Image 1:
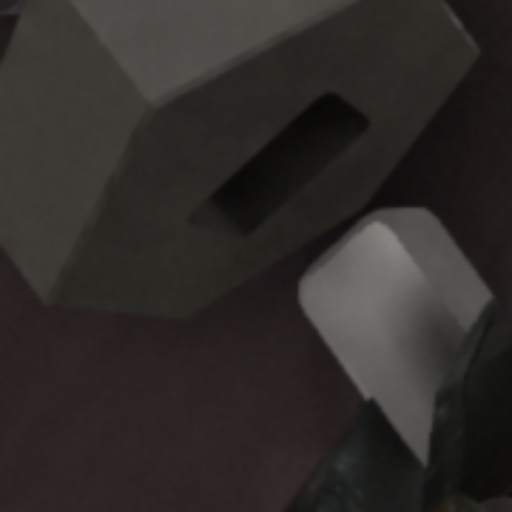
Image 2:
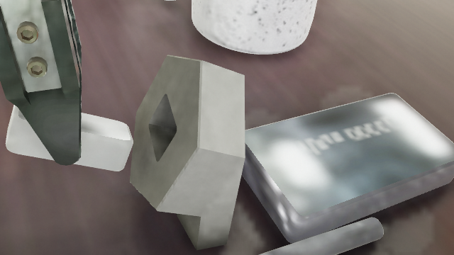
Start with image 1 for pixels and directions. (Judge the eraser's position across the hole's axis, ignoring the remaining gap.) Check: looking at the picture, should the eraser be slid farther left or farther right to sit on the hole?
Farther left
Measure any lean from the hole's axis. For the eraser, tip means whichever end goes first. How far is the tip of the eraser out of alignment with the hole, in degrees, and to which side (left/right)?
2.6 degrees, right
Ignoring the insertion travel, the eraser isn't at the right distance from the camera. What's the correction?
Bring it closer to the camera.
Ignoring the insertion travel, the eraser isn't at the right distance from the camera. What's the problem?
It's too far from the camera.
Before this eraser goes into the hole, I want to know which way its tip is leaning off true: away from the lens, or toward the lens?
Toward the lens
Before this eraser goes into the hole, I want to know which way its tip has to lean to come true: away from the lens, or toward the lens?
Away from the lens
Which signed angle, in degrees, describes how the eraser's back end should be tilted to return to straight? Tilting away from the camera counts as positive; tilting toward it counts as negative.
-3.4°
